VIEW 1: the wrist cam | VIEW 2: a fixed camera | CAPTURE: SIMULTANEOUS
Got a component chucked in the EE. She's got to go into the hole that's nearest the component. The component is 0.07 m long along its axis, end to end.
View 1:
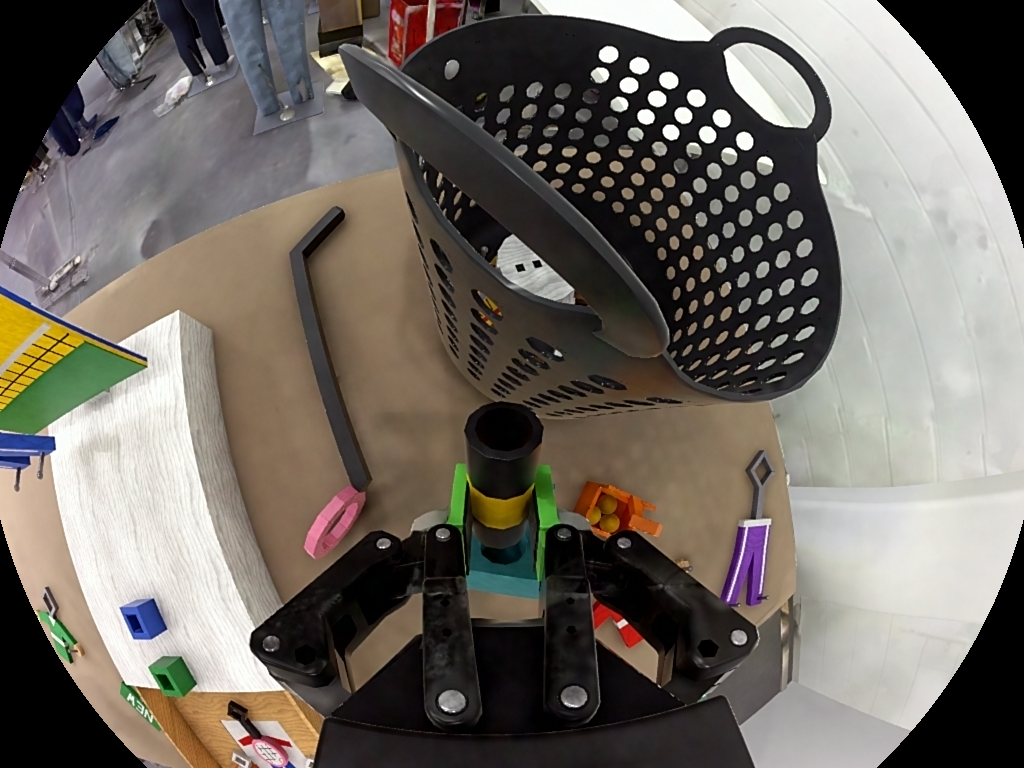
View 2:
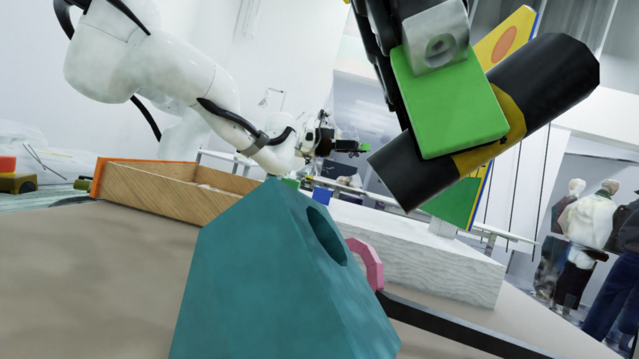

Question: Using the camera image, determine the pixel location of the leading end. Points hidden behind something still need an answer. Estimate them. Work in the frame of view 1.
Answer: (498, 524)
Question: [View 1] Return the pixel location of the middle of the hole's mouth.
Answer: (502, 542)
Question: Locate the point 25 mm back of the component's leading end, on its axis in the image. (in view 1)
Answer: (500, 498)
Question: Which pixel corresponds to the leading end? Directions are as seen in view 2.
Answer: (385, 186)
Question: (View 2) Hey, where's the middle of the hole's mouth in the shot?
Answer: (327, 234)
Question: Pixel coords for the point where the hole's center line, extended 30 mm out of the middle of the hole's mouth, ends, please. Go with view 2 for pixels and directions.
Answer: (392, 191)
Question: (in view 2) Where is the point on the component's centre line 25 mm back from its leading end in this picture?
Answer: (441, 147)
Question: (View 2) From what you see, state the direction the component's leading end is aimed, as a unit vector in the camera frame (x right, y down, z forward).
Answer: [-0.80, 0.58, 0.17]
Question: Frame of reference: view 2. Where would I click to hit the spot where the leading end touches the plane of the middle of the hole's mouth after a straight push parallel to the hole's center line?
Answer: (324, 226)
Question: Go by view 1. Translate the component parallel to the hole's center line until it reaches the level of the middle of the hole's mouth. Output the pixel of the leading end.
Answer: (497, 548)
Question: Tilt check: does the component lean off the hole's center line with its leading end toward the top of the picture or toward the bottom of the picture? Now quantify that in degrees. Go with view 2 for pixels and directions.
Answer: 1 degree down
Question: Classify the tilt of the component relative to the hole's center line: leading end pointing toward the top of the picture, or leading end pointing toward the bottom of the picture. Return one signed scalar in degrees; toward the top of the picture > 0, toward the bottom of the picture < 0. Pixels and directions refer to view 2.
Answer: -1
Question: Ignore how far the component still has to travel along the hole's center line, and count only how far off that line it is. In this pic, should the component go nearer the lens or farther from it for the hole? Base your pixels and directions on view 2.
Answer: Nearer
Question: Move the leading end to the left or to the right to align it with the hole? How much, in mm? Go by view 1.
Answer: 2.6 mm right
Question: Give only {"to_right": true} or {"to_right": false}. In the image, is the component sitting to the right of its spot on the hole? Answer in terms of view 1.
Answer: {"to_right": false}
